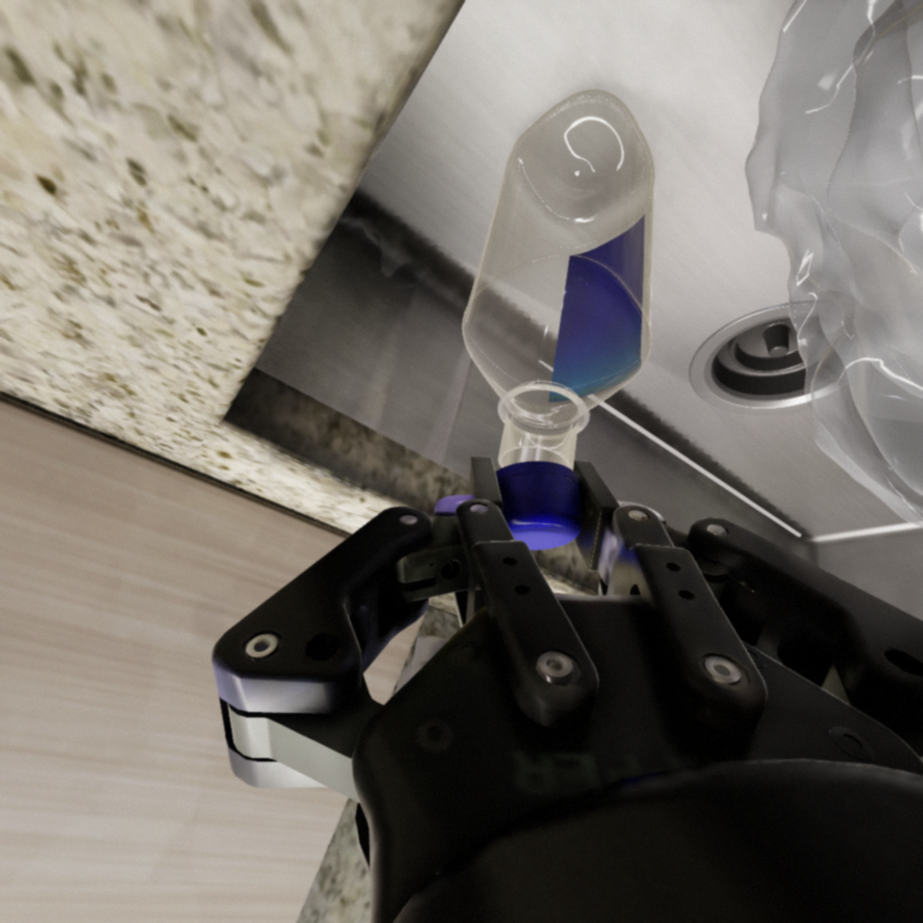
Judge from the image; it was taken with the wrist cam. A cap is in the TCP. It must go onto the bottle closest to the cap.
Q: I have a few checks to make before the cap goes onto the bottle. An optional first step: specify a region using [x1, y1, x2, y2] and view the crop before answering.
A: [460, 420, 620, 580]
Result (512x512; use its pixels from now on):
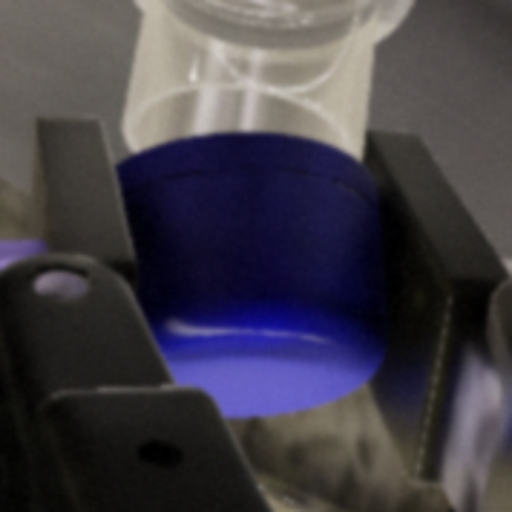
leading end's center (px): (231, 199)
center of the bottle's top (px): (240, 143)
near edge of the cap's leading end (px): (242, 129)
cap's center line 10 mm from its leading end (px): (237, 286)
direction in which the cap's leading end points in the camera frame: [0.01, -0.87, 0.49]
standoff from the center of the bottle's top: 5 mm
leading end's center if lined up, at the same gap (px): (234, 184)
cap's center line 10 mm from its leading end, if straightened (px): (218, 285)
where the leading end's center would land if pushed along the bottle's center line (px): (237, 158)

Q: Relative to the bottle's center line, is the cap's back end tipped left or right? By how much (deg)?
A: 11 degrees right

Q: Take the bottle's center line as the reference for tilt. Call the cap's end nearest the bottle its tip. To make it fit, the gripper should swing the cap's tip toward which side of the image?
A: Right

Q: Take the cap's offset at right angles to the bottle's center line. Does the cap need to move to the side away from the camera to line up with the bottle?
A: No

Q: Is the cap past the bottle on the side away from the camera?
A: Yes
